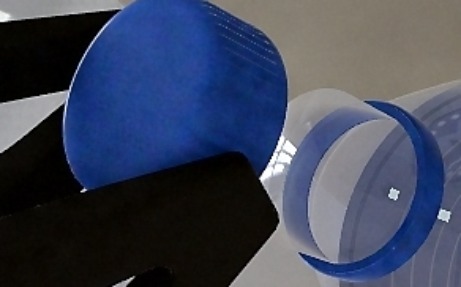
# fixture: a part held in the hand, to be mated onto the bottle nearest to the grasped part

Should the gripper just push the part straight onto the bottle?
Yes. It's lined up and straight, so guide it straight on.
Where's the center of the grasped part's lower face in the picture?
(203, 123)
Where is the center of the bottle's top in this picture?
(308, 167)
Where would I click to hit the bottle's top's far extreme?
(255, 144)
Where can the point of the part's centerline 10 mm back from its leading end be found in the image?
(150, 97)
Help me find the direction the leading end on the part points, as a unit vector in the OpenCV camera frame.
[0.61, 0.32, 0.73]
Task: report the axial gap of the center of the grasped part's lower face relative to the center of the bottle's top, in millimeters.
23 mm
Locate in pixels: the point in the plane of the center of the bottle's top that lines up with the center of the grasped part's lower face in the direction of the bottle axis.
(308, 168)
